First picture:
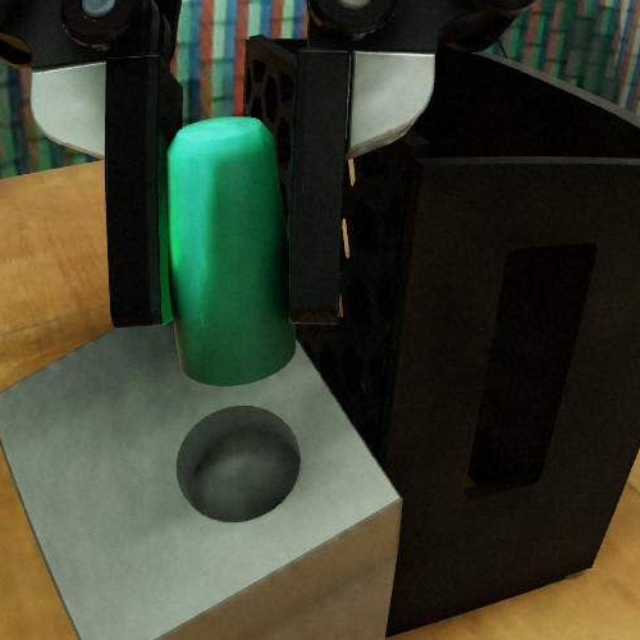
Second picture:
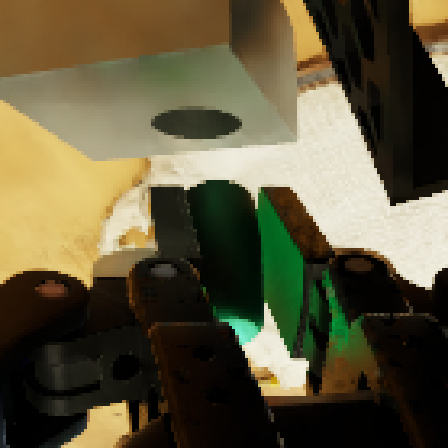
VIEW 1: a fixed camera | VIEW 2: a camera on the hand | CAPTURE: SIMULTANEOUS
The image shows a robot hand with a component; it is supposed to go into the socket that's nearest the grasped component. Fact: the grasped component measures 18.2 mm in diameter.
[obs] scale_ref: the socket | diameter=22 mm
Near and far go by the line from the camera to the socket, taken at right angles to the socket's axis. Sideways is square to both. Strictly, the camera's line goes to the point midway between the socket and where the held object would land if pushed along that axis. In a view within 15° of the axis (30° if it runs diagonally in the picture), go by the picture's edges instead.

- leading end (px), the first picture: [237, 351]
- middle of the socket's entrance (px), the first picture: [237, 462]
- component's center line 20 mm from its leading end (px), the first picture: [219, 228]
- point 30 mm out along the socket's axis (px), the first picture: [200, 380]
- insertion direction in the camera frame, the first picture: [-0.07, 0.42, 0.91]
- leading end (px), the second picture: [215, 206]
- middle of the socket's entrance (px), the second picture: [196, 124]
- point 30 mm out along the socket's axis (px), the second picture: [193, 244]
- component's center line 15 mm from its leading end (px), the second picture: [219, 259]
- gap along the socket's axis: 22.7 mm
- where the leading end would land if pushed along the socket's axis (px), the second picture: [217, 112]
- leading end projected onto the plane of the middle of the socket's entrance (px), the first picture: [259, 416]
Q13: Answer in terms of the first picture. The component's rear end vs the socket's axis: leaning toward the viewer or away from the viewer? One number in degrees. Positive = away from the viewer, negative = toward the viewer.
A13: 25
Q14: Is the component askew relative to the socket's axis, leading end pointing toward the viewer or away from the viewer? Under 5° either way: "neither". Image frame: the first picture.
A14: toward
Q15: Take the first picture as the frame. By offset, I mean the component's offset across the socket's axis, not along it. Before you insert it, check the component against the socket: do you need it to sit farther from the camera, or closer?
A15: Closer
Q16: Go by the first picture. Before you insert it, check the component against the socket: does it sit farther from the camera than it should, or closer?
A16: Farther
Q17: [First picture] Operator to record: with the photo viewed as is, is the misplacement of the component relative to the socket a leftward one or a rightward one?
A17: Rightward
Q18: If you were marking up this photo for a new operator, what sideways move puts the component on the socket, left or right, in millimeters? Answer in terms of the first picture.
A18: Left, 6.5 mm
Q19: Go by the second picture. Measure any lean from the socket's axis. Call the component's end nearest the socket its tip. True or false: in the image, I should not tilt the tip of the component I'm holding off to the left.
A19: True
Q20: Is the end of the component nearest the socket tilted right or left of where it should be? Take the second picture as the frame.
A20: left
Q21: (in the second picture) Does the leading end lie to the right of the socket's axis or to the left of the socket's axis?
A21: right
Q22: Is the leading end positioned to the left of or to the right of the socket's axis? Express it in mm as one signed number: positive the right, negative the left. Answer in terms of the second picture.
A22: 5.0
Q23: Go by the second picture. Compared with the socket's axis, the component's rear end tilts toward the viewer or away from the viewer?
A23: toward
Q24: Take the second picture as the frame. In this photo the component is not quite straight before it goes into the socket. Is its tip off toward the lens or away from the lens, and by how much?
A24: Away from the lens, 26°
